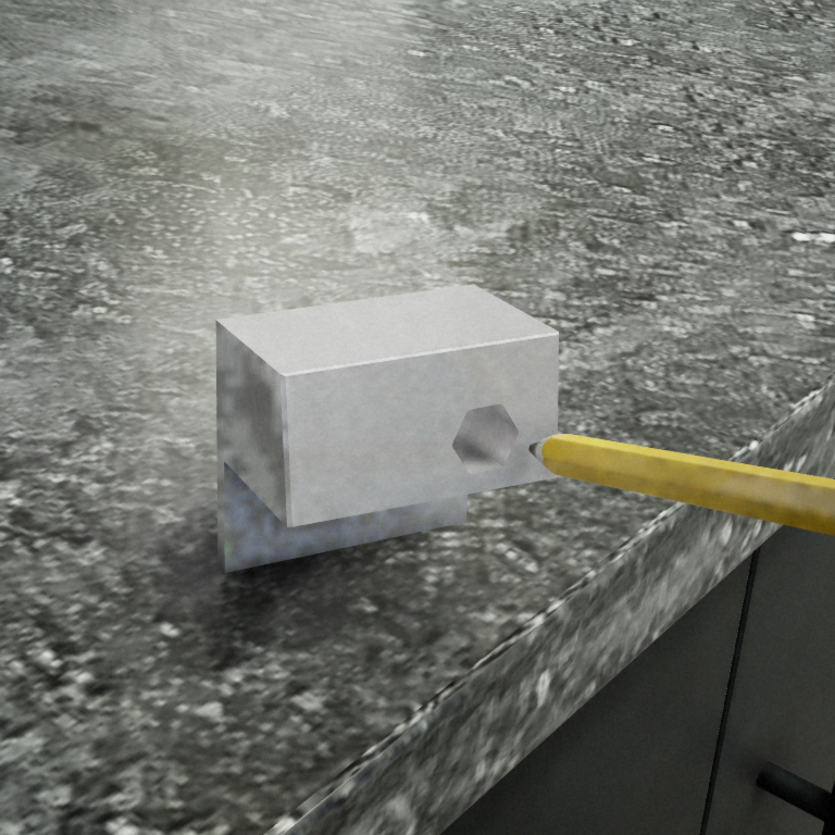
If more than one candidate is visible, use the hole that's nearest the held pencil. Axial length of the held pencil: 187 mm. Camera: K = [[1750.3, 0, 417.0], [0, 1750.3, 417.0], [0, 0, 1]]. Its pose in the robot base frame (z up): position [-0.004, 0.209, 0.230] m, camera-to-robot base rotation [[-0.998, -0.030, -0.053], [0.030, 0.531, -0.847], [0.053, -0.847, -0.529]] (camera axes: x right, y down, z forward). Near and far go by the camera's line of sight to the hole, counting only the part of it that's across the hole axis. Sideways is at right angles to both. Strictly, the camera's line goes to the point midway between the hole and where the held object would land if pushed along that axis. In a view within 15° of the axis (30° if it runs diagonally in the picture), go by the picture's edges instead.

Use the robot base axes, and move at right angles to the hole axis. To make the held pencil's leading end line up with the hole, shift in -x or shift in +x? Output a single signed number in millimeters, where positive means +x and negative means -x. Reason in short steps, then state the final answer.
Move down in the image ≈ 3.5 mm, along [0.55, 0.40, -0.73]
Move away from the camera ≈ -8.1 mm, along [-0.75, -0.15, -0.65]
x: 3.5 × 0.55 + -8.1 × -0.75 = 8.0 mm
So: 8.0
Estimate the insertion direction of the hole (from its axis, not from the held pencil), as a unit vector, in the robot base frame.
[0.37, -0.90, -0.22]
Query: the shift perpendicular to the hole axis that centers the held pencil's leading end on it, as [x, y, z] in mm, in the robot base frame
[8.0, 2.6, 2.7]
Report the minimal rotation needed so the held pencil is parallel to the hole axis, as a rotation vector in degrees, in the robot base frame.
[-13, -5, -1]
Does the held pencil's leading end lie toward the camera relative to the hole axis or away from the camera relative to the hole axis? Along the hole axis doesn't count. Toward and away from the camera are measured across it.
away
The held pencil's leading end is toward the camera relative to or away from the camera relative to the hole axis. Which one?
away
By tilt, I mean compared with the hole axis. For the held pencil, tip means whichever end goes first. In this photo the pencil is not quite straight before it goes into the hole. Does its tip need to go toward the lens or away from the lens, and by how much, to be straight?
Toward the lens, 9°
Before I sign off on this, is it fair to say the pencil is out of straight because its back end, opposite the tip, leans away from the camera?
No
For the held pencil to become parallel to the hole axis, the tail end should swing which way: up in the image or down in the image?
down
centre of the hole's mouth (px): x=485, y=438
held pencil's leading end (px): x=532, y=448
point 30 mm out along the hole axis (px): x=564, y=495
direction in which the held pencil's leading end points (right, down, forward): [-0.40, -0.07, 0.92]
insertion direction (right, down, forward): [-0.40, -0.31, 0.86]
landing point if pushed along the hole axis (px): x=527, y=444
